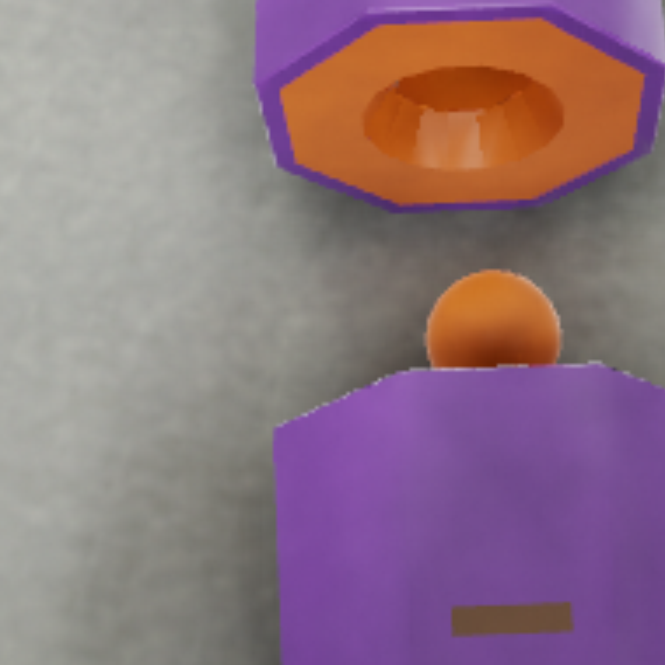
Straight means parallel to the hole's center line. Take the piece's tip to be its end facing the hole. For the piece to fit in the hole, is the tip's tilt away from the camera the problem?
Yes
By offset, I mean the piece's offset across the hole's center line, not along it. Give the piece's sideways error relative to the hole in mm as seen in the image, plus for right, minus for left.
+1.6 mm
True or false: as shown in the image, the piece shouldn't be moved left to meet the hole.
False
